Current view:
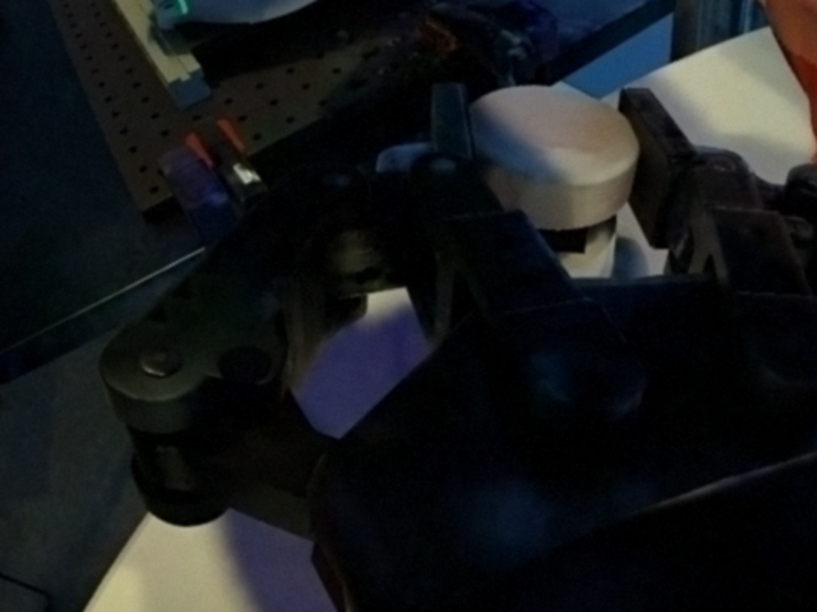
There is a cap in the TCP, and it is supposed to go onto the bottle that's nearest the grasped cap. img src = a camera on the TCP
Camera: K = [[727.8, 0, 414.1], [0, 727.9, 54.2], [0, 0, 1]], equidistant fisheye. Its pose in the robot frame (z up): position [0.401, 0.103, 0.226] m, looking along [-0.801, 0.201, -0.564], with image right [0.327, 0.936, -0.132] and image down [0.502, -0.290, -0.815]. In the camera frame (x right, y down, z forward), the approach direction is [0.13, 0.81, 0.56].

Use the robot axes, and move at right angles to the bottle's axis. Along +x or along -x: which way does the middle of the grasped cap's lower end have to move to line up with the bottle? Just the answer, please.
-x

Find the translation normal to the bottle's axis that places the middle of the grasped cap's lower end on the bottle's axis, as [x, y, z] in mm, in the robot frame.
[-1.4, 0.8, 0.0]

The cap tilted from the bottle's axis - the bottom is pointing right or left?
left

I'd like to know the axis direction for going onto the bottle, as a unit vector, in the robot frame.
[0.00, 0.00, -1.00]

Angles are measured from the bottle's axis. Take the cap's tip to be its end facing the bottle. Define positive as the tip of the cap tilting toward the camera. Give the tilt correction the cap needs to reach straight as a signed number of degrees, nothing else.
-9

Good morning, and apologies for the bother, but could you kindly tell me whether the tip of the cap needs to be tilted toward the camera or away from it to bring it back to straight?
Away

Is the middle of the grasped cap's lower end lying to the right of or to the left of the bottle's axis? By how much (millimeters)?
left, 0.1 mm

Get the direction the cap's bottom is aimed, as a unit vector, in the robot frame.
[0.07, -0.21, -0.97]
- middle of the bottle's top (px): (545, 217)
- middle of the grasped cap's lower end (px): (544, 174)
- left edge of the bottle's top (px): (473, 218)
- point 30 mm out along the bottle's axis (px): (543, 124)
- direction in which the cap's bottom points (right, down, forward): [-0.05, 0.89, 0.45]

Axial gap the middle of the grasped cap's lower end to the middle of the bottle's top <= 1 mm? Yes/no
no
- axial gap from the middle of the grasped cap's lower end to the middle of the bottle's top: 16.5 mm
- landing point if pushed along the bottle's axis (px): (545, 222)
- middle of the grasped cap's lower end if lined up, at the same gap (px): (544, 168)
